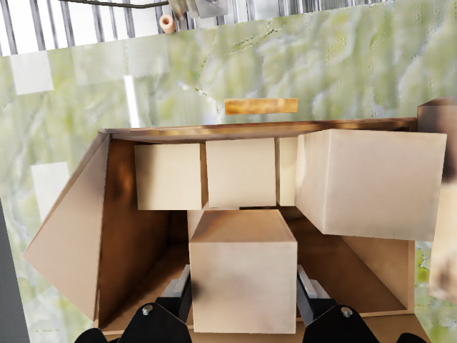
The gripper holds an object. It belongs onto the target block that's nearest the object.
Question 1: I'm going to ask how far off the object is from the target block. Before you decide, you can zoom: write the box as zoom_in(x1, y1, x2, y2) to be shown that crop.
zoom_in(150, 143, 350, 343)
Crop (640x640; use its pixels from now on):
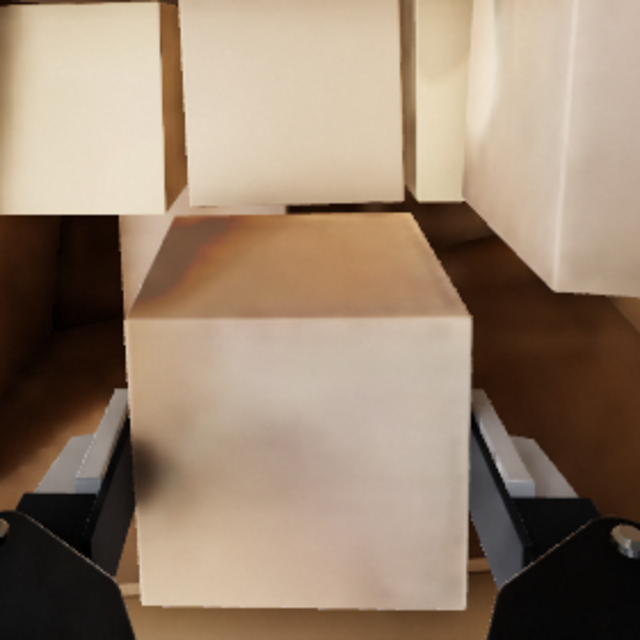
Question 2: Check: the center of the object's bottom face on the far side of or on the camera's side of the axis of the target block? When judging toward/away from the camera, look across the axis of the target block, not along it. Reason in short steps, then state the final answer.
Leading end at (293, 319), target block at (203, 259)
Gap along the axis ≈ 50.4 mm
Pushed straight on, it lands at (293, 255)
Its miss has a component of 22.9 px towards the camera
Scale that way ≈ 2.87 px/mm
Offset = 22.9 / 2.87 = 8.0 mm
Answer: camera's side
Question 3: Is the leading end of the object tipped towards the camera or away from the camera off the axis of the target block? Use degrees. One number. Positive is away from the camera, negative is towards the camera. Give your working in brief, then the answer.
If it were straight, the object would be seen about 24° from end-on
It's seen about 28° from end-on
Its back end leans 28 - 24 = 4° away from the camera, so its leading end points towards the camera
Answer: -4
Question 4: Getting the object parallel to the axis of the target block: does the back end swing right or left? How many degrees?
left, 2°
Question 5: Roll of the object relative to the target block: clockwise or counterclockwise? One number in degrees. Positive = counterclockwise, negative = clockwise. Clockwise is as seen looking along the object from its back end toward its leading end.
-1
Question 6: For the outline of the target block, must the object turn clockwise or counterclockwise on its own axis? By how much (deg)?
counterclockwise, 1°
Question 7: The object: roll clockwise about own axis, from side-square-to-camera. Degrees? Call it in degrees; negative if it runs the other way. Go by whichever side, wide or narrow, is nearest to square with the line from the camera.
1
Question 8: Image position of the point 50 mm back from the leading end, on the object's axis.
(298, 450)
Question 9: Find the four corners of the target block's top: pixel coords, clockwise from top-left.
(115, 181), (286, 177), (291, 336), (124, 337)
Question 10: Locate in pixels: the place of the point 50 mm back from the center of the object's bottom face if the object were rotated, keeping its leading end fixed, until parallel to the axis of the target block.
(293, 434)
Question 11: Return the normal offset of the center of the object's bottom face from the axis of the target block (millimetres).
30.6 mm
